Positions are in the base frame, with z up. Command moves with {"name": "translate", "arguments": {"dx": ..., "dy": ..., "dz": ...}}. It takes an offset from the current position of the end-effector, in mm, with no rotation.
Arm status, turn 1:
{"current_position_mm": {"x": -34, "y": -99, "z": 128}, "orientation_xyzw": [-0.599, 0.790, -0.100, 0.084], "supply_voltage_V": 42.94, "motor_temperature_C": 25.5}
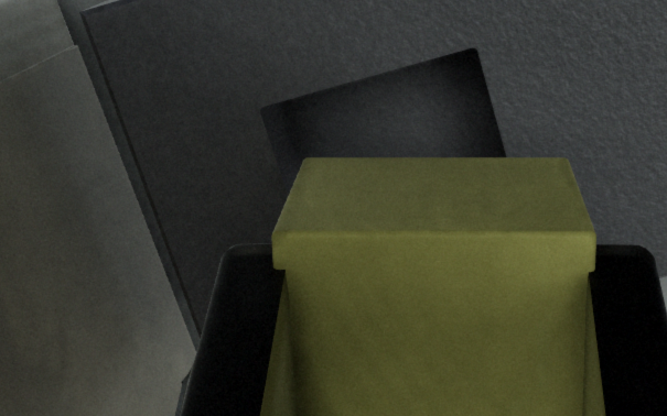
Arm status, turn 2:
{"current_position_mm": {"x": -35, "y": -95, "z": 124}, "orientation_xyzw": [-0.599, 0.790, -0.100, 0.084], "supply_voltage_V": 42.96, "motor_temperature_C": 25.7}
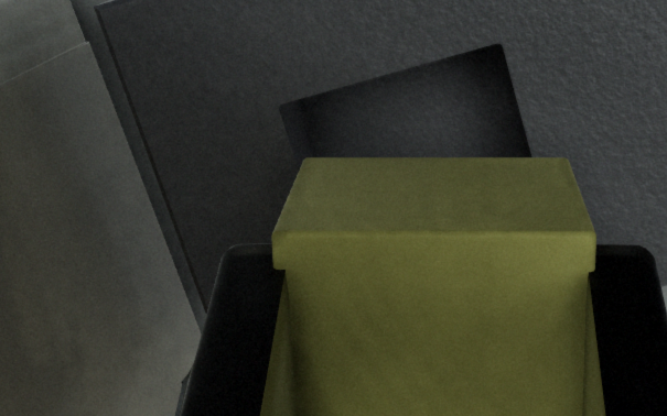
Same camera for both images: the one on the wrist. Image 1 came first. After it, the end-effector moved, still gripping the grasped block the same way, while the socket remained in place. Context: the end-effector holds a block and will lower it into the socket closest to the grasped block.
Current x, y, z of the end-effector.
{"x": -35, "y": -95, "z": 124}
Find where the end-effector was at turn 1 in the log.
{"x": -34, "y": -99, "z": 128}
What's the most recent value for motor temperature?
25.7 C
